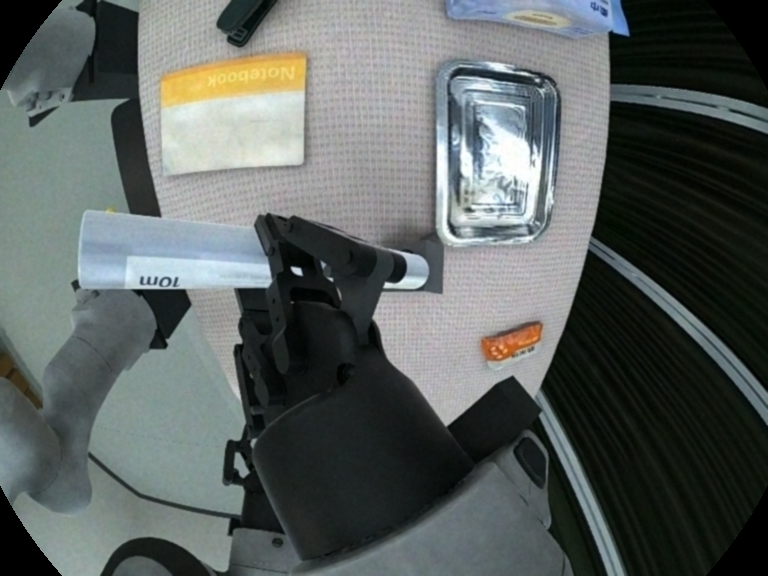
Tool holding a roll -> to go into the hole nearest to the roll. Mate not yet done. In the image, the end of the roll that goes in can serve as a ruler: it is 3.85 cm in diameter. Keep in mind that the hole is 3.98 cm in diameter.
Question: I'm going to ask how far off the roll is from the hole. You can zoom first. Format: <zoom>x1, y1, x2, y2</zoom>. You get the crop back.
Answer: <zoom>360, 220, 470, 330</zoom>
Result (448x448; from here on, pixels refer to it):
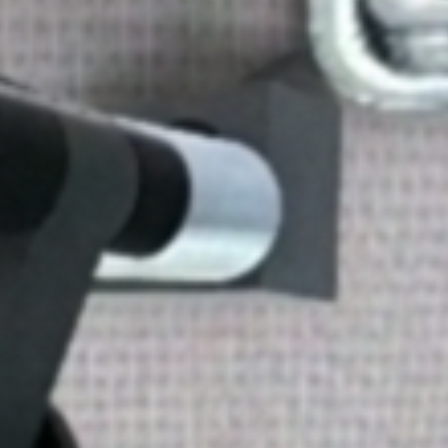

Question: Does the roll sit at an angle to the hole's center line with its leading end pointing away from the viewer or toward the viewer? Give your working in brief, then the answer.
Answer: If it were straight, the roll would be seen about 38° from end-on
It's seen about 30° from end-on
Its rear end leans 38 - 30 = 8° toward the viewer, so its leading end points away from the viewer
Answer: Away

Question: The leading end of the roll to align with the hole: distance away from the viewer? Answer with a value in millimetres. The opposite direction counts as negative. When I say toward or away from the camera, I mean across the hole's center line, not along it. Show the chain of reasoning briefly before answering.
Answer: Leading end at [221, 210], hole at [180, 184]
Gap along the axis ≈ 9.4 mm
Pushed straight in, it lands at [241, 215]
Its miss has a component of 66.7 px toward the viewer
Scale that way ≈ 2.68 px/mm
Offset = 66.7 / 2.68 = 24.9 mm
Answer: +24.9

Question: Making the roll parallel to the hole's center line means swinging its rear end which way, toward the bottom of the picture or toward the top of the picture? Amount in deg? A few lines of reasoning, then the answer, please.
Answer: Leading end at [221, 210]
10 mm back along its center line: [203, 208]
If it were straight, that would be at [199, 205]
The difference has a component of 2.6 px toward the bottom of the picture
At about 3.69 px/mm, that's 2.6 / 3.69 = 0.7 mm
Its rear end leans asin(0.7 / 10) = 4° that way, so its leading end points toward the top of the picture
Answer: 4 degrees up

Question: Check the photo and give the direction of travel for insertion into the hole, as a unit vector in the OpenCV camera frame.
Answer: [0.68, 0.10, 0.73]

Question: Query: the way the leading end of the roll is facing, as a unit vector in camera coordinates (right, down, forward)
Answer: [0.59, 0.00, 0.81]
